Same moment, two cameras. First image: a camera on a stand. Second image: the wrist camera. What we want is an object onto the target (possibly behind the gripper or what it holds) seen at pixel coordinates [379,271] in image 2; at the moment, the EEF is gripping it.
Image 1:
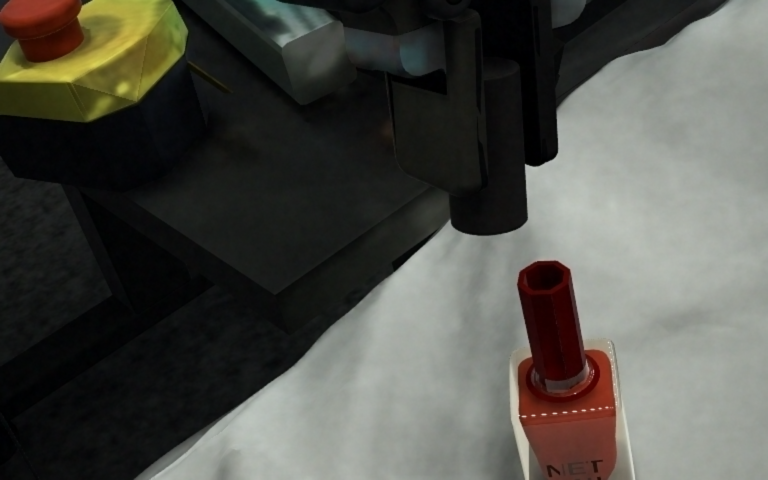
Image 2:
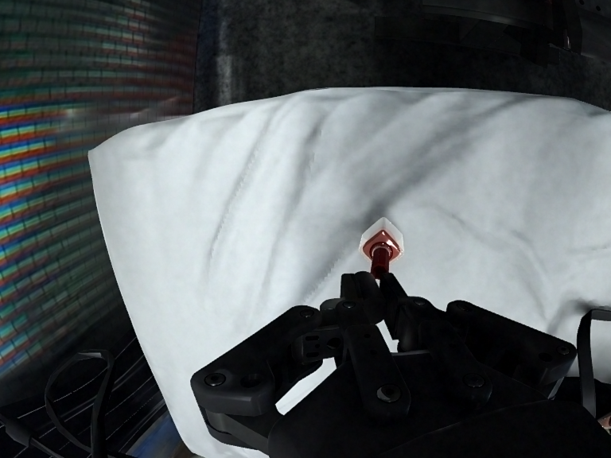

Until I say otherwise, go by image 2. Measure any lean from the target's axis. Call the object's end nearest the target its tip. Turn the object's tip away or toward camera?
toward

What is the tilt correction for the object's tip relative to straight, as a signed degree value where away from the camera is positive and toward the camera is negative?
-6°

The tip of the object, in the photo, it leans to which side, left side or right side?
left

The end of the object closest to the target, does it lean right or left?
It leans left.

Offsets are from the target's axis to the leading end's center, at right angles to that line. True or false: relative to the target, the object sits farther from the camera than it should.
False

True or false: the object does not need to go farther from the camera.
False
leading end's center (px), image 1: (489, 220)
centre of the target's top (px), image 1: (543, 277)
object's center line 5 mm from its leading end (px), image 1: (487, 199)
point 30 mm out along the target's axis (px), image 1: (523, 172)
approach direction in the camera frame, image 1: [0.22, 0.78, 0.59]
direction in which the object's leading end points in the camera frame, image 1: [0.10, 0.91, 0.40]
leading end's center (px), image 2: (361, 283)
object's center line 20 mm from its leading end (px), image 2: (367, 298)
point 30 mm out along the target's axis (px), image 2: (377, 295)
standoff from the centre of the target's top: 22.3 mm
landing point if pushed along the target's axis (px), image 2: (365, 267)
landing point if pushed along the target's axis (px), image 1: (505, 297)
